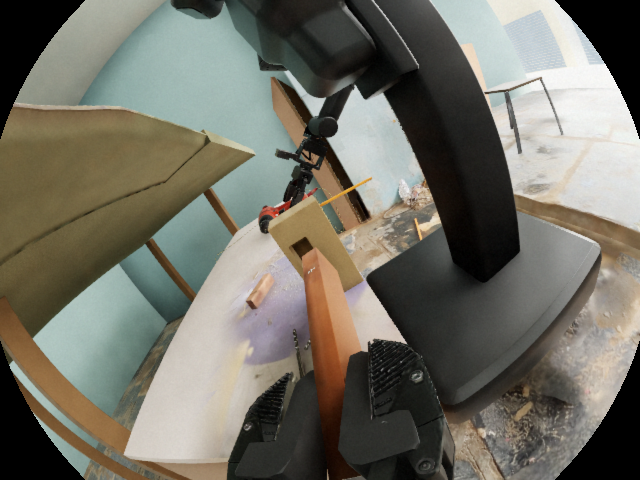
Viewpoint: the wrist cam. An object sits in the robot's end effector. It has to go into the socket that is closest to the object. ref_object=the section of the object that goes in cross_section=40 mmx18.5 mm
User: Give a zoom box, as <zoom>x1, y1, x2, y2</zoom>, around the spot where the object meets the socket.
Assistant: <zoom>210, 210, 410, 410</zoom>
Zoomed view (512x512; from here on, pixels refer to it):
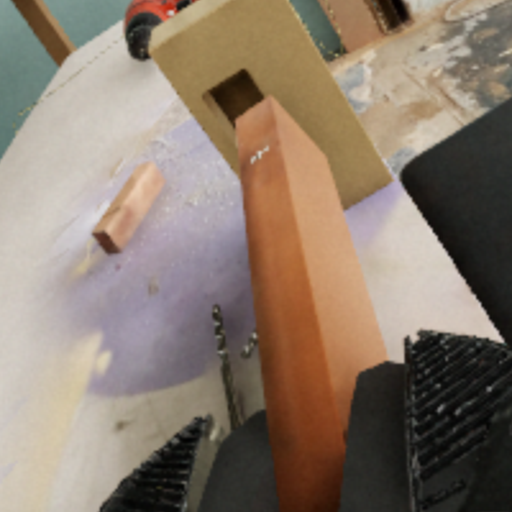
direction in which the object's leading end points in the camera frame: [-0.11, -0.45, 0.89]
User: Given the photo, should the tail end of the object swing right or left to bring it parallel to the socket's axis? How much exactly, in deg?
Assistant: 4 deg right
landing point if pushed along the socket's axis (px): x=275, y=120
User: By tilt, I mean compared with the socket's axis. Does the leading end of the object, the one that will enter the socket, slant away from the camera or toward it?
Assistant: toward
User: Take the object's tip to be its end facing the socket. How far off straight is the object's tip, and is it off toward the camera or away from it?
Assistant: 7°, toward the camera
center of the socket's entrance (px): x=249, y=121
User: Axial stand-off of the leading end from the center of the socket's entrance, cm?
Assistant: Unclear at this size: about 1.00 to 3.70 cm. A closer look would help.
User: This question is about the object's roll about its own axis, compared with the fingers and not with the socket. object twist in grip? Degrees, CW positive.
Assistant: -8°
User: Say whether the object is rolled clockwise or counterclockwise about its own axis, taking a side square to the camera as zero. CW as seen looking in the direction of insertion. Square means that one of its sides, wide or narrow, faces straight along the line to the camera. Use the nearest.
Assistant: counterclockwise
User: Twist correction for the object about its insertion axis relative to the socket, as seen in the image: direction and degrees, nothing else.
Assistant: clockwise 7°
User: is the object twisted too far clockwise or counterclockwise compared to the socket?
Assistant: counterclockwise
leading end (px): x=282, y=140
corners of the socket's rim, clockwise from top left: x=199, y=95, x=245, y=67, x=296, y=145, x=253, y=171
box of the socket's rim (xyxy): [199, 67, 296, 171]
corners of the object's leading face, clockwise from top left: x=233, y=120, x=270, y=94, x=327, y=158, x=292, y=181
